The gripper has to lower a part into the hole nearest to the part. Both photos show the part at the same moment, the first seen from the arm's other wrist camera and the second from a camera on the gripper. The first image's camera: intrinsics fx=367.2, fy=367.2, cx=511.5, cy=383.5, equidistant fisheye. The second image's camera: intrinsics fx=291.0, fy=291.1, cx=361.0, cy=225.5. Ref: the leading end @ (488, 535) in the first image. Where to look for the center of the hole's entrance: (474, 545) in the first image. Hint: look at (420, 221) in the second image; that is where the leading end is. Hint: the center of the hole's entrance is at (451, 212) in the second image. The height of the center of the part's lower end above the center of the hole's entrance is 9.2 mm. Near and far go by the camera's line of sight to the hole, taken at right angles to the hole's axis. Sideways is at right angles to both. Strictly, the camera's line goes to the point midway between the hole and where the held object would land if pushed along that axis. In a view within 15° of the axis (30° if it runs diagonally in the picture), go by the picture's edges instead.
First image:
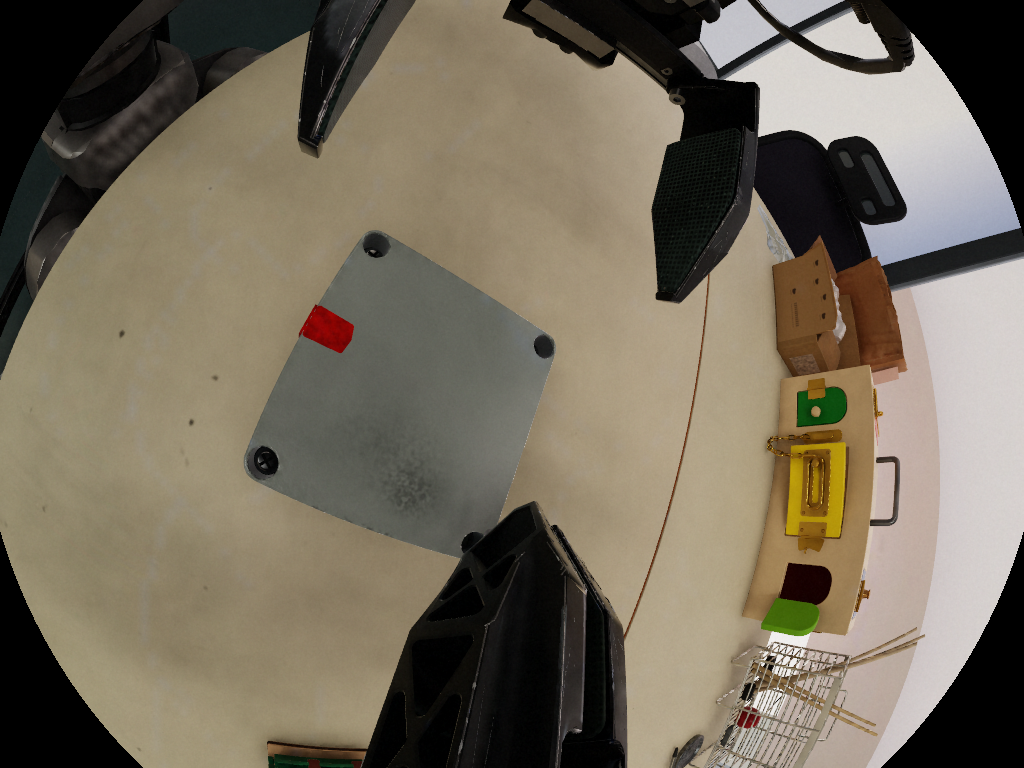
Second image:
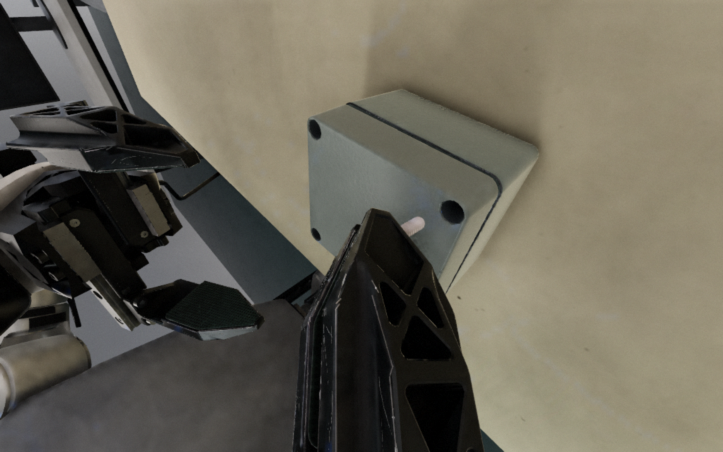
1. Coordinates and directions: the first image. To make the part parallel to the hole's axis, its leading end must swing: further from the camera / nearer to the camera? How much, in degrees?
Further, 1°
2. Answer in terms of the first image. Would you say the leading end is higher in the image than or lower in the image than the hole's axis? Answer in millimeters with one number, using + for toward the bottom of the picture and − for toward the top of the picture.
-4.4
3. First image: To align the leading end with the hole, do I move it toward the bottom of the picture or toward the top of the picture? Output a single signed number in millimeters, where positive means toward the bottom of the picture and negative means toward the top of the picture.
+4.4
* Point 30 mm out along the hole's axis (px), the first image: (530, 576)
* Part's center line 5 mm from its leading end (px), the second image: (410, 228)
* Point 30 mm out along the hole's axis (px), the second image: (390, 261)
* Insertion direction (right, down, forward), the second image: [0.70, -0.45, 0.56]
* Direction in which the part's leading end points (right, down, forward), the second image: [0.74, -0.38, 0.55]
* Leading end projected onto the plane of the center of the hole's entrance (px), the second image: (437, 209)
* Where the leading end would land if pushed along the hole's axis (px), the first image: (474, 528)
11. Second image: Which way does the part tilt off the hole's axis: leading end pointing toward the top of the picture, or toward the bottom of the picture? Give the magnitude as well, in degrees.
Down, 5°
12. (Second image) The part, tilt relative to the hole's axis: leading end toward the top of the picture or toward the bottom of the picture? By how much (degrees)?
Down, 5°
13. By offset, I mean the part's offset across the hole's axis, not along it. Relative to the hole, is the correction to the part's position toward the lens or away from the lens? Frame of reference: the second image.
Toward the lens
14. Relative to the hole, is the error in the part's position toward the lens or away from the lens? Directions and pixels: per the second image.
Away from the lens
